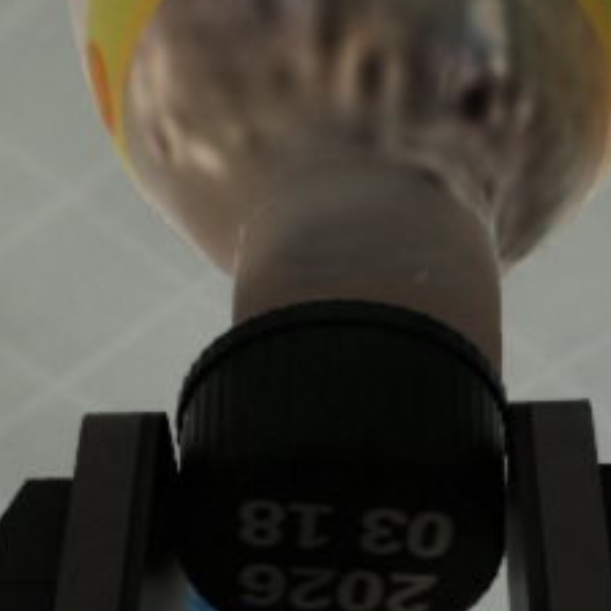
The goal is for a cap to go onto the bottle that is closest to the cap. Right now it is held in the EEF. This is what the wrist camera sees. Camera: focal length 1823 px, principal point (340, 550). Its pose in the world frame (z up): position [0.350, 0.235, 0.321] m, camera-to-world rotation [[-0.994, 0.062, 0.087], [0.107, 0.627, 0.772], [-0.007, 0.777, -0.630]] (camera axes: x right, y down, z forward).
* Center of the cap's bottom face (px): (343, 418)
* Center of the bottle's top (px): (366, 378)
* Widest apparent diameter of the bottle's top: 272 px
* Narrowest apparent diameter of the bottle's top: 190 px
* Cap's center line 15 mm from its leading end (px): (341, 545)
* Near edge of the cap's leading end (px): (342, 295)
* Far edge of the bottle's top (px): (365, 470)
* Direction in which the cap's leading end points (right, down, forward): [0.01, -0.78, 0.63]
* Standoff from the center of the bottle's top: 2 mm
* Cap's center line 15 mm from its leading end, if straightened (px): (342, 544)
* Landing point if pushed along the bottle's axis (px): (343, 399)
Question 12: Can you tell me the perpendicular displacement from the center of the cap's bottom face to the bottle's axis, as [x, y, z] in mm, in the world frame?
[-2.4, -2.5, 0.0]
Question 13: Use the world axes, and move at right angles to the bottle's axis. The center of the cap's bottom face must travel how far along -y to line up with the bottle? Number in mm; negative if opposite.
2
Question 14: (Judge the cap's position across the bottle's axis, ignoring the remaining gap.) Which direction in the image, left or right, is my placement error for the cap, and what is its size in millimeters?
Left, 2 mm
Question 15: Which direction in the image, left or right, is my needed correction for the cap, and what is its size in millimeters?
Right, 2 mm
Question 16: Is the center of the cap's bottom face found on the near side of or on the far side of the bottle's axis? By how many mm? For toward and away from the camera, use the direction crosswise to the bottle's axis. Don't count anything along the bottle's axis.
Far side, 3 mm
